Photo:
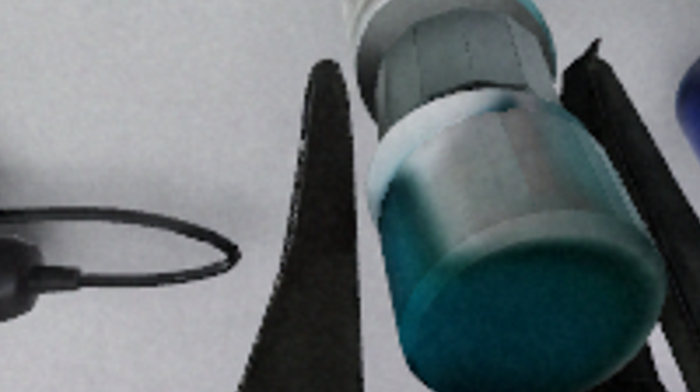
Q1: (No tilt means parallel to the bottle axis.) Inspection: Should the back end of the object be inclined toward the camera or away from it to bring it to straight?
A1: The back end should be inclined 3° toward the camera.
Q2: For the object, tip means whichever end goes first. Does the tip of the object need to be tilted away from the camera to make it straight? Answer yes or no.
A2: yes
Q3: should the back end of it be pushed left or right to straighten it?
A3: left
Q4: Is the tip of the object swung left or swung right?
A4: It's swung left.
